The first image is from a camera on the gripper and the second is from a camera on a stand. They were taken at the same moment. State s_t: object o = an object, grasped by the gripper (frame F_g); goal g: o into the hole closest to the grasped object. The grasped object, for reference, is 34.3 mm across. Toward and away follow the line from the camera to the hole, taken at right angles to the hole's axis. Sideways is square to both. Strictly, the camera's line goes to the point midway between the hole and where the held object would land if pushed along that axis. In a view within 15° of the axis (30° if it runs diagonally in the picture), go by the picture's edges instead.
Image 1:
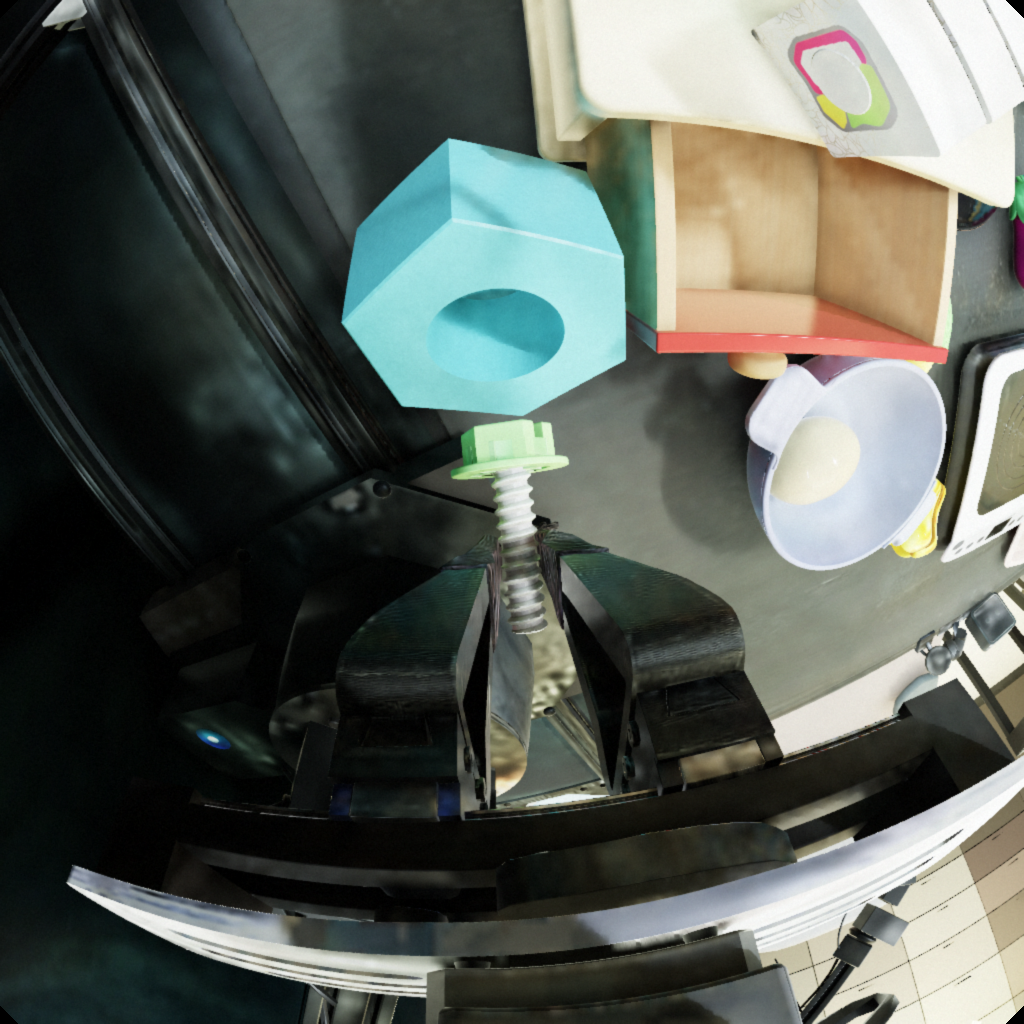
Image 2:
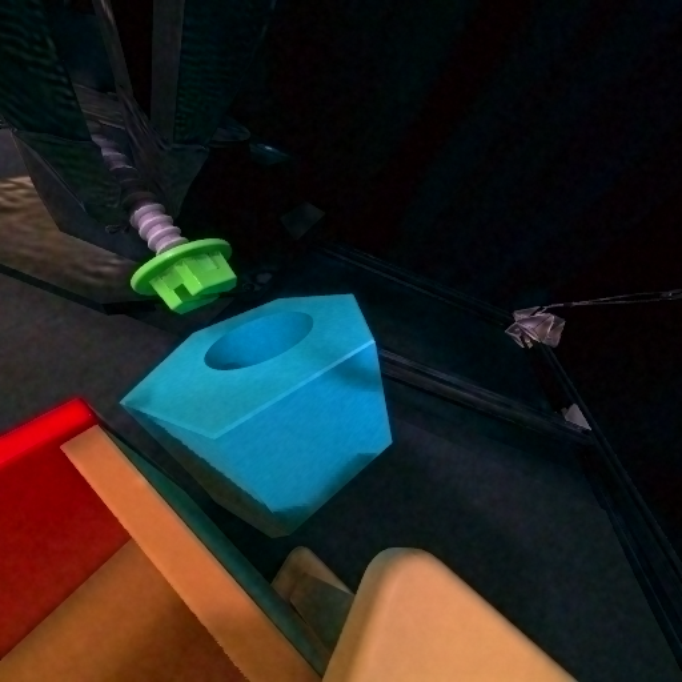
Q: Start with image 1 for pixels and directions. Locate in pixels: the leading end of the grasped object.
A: (505, 428)
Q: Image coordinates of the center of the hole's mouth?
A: (495, 339)
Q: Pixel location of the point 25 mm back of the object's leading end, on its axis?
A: (514, 513)
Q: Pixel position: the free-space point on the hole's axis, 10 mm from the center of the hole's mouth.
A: (499, 368)
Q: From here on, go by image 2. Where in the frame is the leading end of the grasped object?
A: (208, 296)
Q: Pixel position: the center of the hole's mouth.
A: (261, 335)
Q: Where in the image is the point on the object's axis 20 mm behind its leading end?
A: (171, 246)
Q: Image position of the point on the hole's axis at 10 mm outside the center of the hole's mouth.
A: (248, 308)
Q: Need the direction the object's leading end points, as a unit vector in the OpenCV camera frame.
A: [0.51, 0.83, 0.24]
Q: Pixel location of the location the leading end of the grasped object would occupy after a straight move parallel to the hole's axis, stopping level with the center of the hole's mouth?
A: (225, 329)
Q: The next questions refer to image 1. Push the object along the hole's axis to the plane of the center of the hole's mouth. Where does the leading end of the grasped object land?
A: (500, 390)
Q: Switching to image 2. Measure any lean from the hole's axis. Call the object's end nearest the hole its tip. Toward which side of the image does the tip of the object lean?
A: Right
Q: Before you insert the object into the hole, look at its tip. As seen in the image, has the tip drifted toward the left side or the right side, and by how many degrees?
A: The right side, 9.3 degrees
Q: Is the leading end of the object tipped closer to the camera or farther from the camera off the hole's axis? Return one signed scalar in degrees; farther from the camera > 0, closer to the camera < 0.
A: -20.1
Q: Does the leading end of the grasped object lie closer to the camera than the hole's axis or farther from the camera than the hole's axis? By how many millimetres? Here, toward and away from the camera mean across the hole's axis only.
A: 21.4 mm farther
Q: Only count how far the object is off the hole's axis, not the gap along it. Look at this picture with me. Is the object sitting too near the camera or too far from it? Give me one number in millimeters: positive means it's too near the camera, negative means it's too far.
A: -21.4 mm
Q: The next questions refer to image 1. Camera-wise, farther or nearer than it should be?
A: Farther
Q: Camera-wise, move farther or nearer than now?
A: Nearer
